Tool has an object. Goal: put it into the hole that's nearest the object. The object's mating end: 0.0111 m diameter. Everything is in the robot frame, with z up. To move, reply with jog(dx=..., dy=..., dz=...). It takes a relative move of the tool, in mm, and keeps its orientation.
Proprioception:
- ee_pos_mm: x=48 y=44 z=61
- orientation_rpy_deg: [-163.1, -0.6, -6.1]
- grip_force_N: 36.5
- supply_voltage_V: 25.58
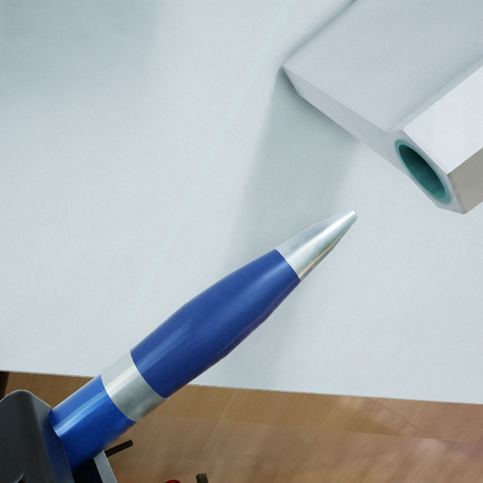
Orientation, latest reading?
[-163.1, -0.6, -6.1]

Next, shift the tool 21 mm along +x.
jog(dx=21, dy=0, dz=0)
